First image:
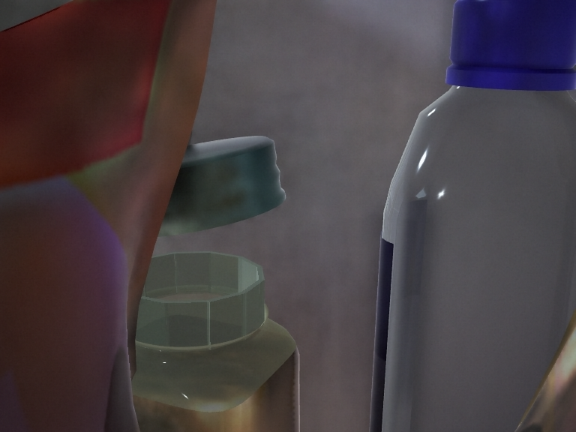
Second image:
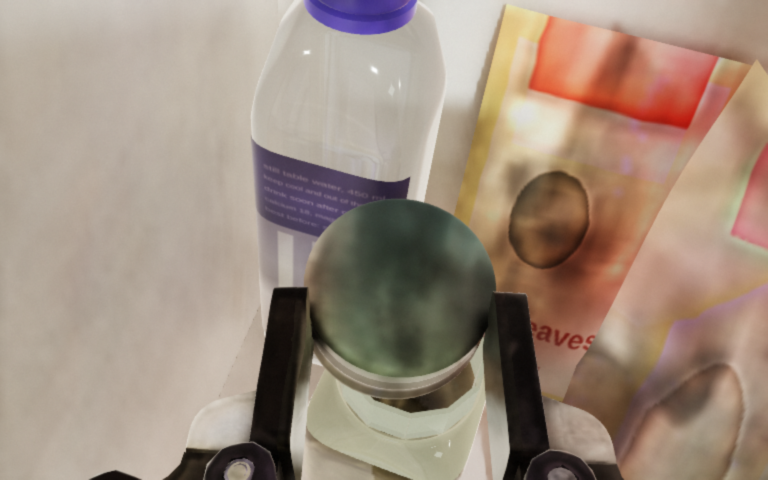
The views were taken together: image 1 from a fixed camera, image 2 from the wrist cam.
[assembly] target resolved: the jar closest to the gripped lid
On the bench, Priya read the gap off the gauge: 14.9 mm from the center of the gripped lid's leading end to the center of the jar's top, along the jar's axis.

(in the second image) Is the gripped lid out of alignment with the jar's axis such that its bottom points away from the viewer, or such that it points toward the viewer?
Away
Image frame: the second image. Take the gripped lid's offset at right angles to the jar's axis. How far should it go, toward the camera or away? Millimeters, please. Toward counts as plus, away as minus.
+0.8 mm
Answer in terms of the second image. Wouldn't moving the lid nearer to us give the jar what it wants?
Yes
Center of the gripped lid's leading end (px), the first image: [201, 212]
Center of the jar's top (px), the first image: [190, 274]
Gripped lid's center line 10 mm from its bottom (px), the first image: [194, 175]
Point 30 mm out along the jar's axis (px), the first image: [187, 160]
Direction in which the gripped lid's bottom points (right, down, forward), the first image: [0.17, 0.96, 0.22]
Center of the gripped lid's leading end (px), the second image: [394, 308]
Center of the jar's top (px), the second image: [413, 347]
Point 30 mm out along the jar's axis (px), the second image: [429, 280]
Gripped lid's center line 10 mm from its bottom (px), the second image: [397, 291]
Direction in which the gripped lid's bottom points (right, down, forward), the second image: [-0.06, 0.47, 0.88]
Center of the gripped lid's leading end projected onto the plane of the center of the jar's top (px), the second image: [388, 339]
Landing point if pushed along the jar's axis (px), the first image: [202, 266]
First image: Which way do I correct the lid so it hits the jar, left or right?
left
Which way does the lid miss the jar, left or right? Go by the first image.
right
